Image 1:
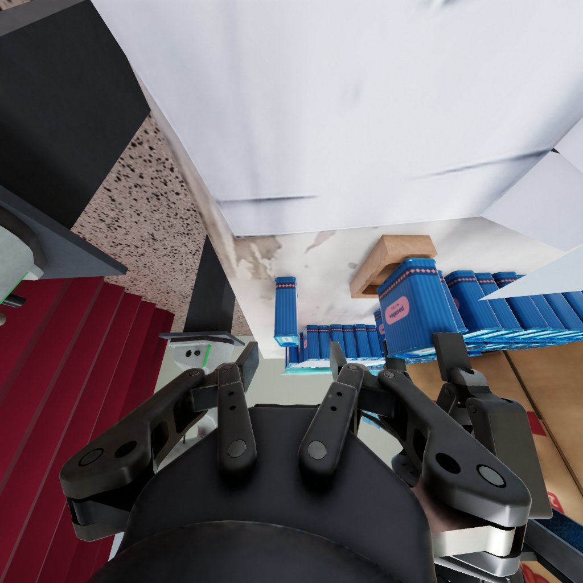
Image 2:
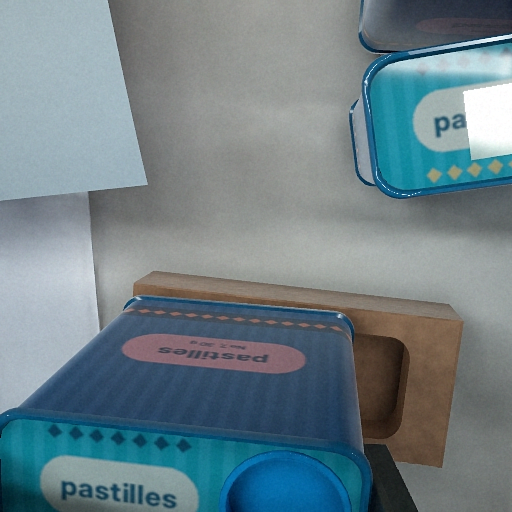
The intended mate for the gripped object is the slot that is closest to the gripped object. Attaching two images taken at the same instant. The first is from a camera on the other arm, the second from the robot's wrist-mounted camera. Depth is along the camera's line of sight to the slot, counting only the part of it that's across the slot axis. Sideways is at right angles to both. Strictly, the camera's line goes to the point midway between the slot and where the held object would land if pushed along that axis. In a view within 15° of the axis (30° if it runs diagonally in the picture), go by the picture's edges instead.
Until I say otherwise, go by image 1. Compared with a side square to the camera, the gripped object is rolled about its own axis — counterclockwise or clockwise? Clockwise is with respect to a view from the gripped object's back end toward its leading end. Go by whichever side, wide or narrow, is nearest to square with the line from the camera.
Clockwise

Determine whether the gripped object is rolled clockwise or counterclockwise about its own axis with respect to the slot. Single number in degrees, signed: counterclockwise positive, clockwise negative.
2

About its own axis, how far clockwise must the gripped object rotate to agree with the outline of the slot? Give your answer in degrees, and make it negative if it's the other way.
2

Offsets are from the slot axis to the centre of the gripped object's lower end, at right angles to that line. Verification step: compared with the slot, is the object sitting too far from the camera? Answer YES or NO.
NO

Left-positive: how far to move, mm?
18.5 mm

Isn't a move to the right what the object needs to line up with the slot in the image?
No

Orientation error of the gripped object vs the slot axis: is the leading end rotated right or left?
Right
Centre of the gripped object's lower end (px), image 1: [401, 277]
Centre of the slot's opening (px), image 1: [385, 281]
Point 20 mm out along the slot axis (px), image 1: [389, 294]
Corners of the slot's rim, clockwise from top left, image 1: [388, 262], [420, 263], [384, 294], [360, 294]
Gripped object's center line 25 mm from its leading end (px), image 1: [405, 295]
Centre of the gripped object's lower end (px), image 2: [235, 347]
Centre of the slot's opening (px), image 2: [285, 376]
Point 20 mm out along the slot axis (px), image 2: [281, 396]
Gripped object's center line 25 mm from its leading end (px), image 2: [224, 375]
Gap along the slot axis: 4.5 mm
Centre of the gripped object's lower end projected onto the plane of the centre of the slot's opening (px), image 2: [237, 344]
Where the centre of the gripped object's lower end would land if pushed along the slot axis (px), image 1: [400, 274]
